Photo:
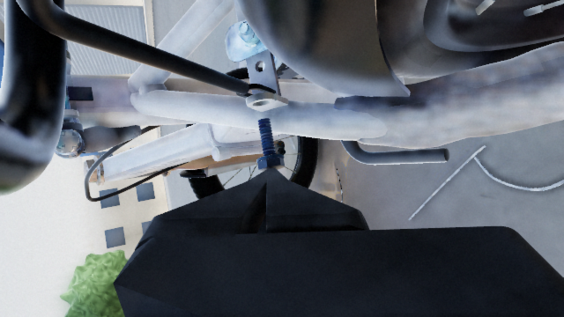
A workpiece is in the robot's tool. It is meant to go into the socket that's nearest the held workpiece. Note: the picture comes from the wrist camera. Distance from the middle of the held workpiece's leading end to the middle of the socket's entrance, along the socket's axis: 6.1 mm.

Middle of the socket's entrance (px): (261, 103)
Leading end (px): (263, 120)
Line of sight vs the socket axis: 75 degrees
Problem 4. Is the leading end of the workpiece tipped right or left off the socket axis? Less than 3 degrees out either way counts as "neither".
neither
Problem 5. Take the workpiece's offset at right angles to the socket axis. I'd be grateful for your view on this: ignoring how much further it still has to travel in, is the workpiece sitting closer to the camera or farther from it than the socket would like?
farther
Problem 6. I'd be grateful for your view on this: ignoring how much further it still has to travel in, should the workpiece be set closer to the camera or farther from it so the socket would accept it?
closer
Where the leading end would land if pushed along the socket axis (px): (261, 107)
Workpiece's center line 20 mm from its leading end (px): (271, 164)
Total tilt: 7 degrees
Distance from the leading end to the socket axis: 6.4 mm
